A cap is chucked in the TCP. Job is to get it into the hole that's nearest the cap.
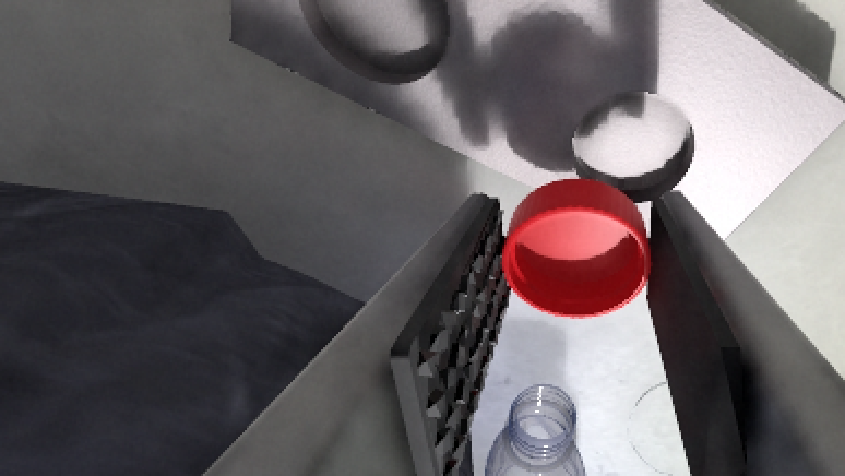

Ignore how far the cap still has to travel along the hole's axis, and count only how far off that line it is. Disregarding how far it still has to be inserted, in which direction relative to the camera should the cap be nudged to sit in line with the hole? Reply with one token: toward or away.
toward
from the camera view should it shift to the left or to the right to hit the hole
to the right
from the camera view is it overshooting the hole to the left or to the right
to the left
